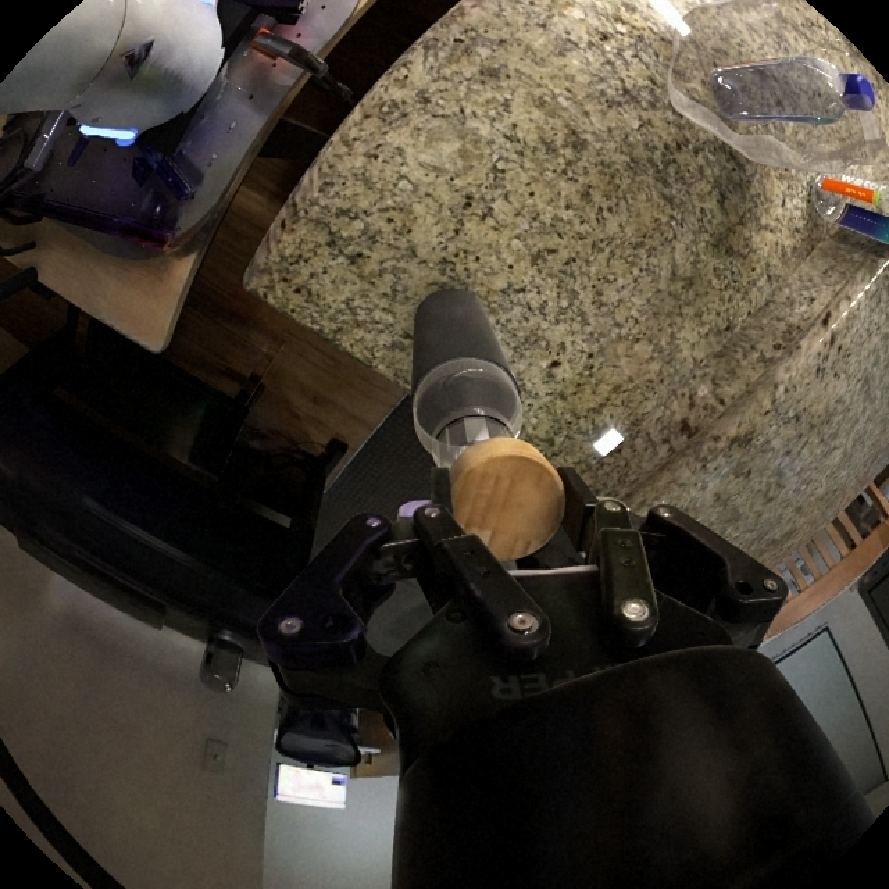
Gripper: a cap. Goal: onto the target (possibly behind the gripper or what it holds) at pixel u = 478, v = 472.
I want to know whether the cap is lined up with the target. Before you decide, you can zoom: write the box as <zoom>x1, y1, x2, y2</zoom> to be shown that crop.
<zoom>390, 350, 610, 570</zoom>
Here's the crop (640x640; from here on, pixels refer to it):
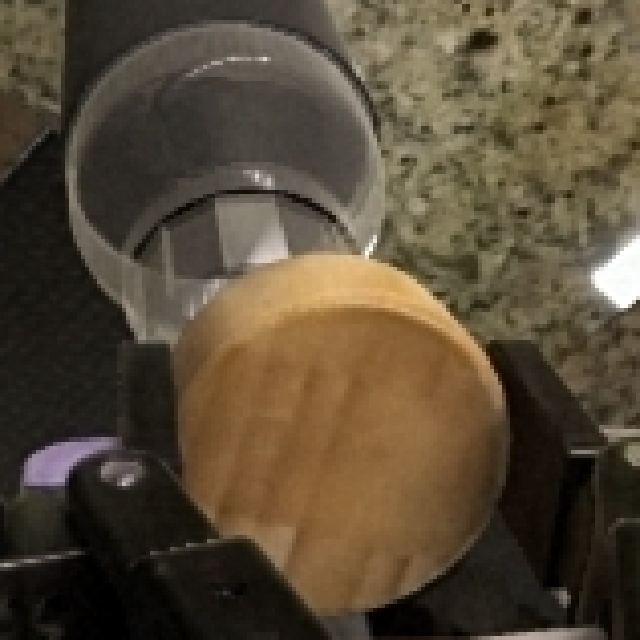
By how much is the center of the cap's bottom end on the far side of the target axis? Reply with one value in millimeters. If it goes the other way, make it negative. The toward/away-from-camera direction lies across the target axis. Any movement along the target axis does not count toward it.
-9.2
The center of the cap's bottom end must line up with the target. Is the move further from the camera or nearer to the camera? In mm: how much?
further, 9.2 mm
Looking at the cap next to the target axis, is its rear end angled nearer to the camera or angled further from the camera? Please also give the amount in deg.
nearer, 22.2 degrees
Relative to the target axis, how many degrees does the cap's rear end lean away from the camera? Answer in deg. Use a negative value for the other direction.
-22.2
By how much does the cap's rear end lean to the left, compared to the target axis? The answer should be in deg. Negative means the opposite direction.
-3.5
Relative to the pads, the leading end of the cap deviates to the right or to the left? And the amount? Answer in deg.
right, 0.1 degrees
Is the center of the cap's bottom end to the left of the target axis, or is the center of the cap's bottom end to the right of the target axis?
right
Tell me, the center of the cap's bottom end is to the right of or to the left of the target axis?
right
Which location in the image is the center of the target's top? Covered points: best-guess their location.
(256, 357)
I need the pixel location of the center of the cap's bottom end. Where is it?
(318, 405)
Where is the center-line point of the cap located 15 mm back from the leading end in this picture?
(334, 444)
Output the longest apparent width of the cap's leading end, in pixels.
315 px
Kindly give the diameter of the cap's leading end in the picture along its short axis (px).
287 px
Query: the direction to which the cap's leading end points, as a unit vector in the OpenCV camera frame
[-0.03, -0.26, 0.96]
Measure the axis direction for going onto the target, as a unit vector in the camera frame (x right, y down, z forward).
[-0.05, -0.61, 0.79]
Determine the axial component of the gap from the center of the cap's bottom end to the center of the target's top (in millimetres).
23.8 mm
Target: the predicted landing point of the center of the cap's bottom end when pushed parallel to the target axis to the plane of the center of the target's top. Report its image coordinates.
(296, 308)
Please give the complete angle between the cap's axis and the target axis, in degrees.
22.4 degrees
